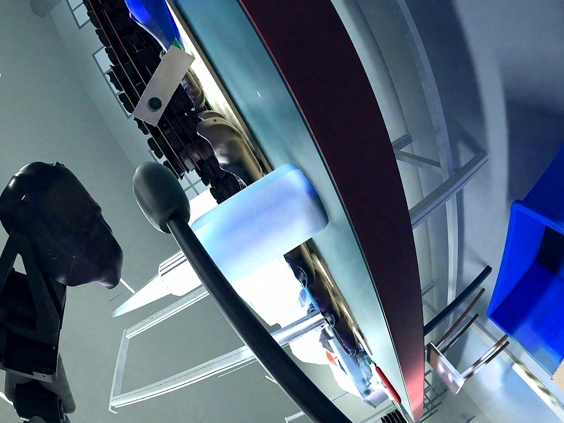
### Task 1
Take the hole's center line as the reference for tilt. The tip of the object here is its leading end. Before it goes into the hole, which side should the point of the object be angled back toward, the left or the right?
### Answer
It should be angled back toward the right.
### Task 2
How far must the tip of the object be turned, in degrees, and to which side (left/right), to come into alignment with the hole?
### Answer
17 degrees, right
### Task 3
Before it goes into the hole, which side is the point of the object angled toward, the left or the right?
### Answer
It's angled toward the left.
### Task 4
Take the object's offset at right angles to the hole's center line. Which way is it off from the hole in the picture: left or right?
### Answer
Right
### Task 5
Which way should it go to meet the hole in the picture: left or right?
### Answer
Left
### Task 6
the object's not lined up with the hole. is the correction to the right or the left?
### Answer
to the left
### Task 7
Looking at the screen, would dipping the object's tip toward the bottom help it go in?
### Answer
Yes
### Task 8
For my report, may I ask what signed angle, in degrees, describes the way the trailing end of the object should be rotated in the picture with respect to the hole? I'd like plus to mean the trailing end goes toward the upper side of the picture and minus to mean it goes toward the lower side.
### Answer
+10°
